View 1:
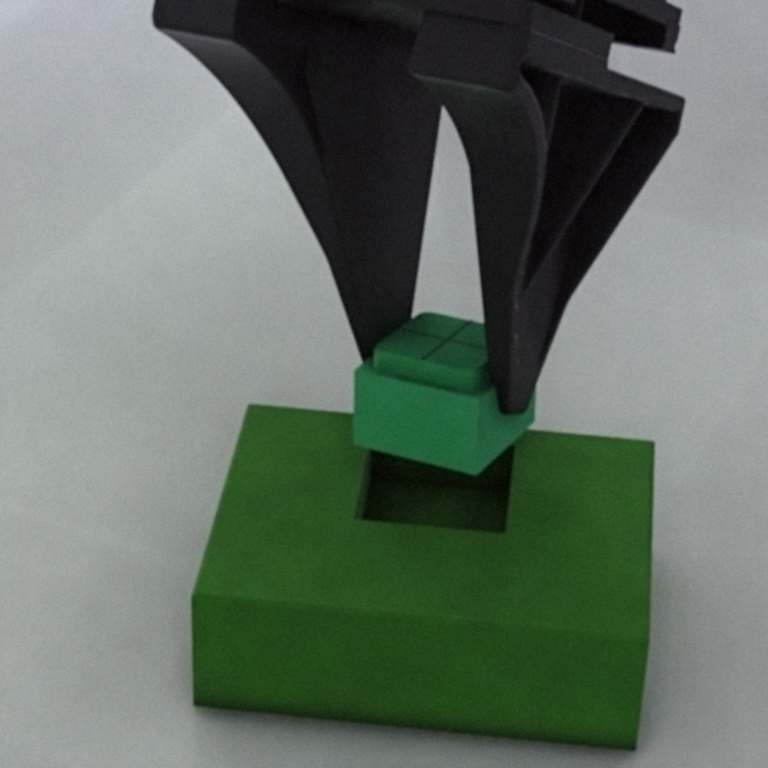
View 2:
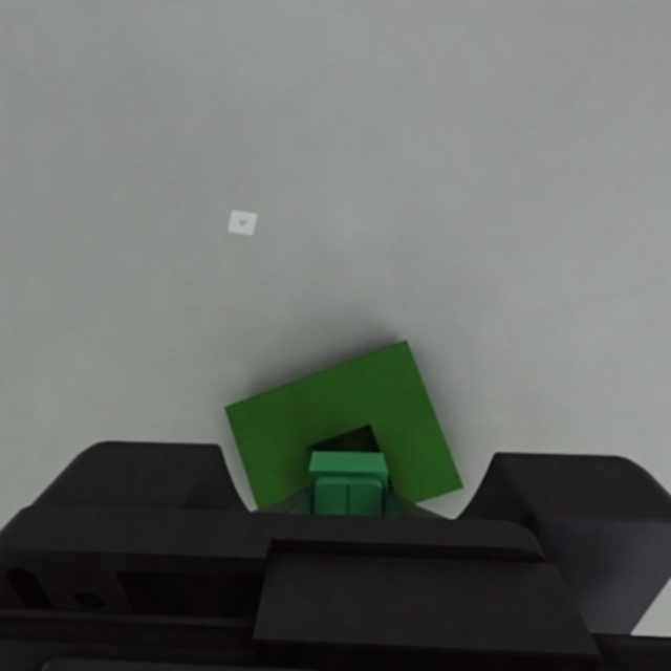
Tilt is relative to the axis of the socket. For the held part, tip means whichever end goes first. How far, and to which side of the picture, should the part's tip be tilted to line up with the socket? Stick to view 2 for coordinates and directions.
7° to the right
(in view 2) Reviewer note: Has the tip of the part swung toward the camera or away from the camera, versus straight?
The tip has swung 6° toward the camera.
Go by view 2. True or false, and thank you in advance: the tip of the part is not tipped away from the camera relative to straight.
True
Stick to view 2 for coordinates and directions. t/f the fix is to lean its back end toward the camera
true
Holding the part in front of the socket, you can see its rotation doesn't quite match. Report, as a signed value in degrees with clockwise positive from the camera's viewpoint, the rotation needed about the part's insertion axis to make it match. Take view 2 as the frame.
-22 degrees
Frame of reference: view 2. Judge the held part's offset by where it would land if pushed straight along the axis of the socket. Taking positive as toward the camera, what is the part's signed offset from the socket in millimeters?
-3.4 mm
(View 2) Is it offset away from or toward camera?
Away
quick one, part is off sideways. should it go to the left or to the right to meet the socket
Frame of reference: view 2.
to the left
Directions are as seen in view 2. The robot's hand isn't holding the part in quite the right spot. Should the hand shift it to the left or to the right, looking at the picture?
It should shift it to the left.
